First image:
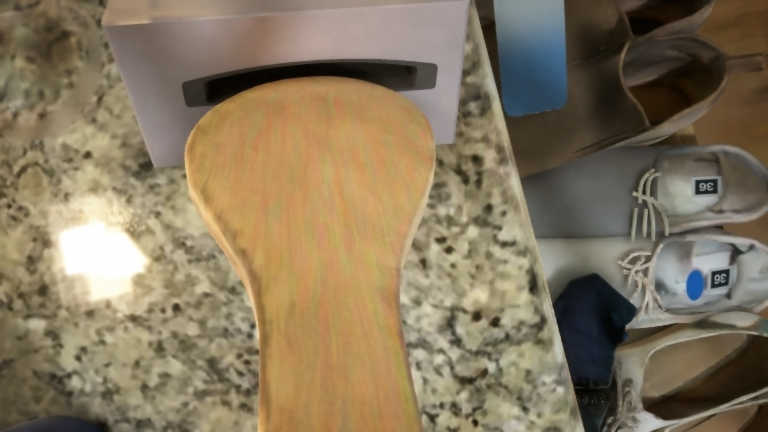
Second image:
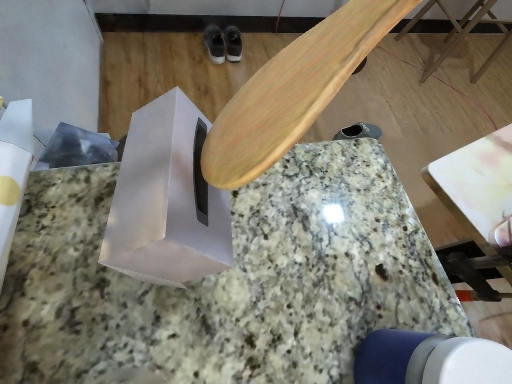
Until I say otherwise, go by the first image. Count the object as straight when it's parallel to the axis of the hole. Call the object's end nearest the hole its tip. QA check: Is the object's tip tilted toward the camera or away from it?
The tip is tilted 16° away from the camera.
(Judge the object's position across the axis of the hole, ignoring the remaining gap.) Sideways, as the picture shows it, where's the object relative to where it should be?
Too far left
